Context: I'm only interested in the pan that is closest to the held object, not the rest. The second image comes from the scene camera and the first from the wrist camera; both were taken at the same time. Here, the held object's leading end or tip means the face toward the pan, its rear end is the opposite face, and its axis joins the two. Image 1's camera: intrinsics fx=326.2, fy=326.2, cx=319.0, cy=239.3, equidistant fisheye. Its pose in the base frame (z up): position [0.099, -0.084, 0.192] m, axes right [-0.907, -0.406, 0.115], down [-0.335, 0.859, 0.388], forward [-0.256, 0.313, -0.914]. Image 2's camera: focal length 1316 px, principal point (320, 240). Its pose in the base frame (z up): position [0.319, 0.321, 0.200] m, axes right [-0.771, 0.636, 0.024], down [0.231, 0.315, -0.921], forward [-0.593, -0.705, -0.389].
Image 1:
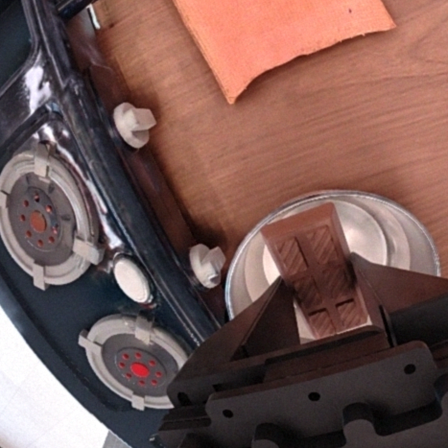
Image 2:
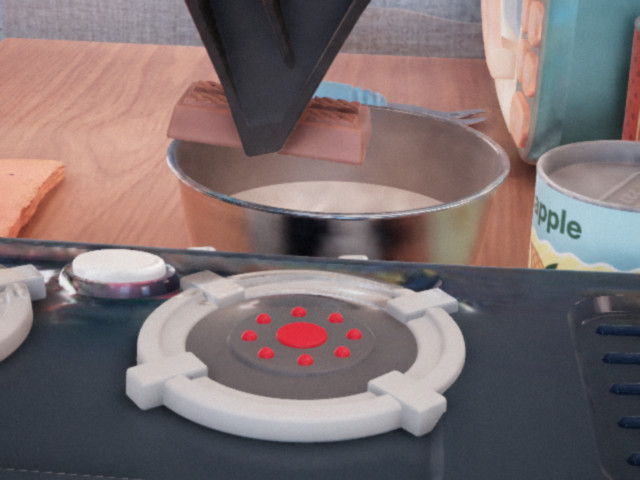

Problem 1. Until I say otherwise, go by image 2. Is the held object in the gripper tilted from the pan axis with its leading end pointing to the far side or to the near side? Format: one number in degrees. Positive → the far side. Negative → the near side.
1

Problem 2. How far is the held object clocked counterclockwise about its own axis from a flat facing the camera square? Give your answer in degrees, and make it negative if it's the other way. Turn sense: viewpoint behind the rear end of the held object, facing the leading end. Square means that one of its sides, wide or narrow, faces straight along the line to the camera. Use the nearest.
-8

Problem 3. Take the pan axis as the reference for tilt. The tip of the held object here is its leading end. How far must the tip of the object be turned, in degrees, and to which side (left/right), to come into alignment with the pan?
5 degrees, right

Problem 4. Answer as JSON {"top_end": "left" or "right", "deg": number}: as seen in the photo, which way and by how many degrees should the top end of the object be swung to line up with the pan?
{"top_end": "left", "deg": 5}
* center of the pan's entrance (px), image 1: (338, 301)
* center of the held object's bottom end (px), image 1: (319, 273)
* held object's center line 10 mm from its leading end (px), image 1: (322, 285)
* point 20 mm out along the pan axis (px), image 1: (345, 324)
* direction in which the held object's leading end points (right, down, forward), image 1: [-0.13, -0.46, 0.88]
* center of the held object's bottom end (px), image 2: (271, 135)
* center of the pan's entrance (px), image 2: (338, 151)
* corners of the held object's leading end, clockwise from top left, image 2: (187, 106), (371, 132), (362, 166), (165, 138)
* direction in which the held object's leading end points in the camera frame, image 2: [-0.10, 0.91, 0.41]
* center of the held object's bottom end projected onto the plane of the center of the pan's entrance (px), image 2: (271, 150)
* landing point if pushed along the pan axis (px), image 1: (318, 268)

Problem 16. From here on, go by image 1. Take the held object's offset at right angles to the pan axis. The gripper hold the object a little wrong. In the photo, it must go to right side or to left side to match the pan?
Right side
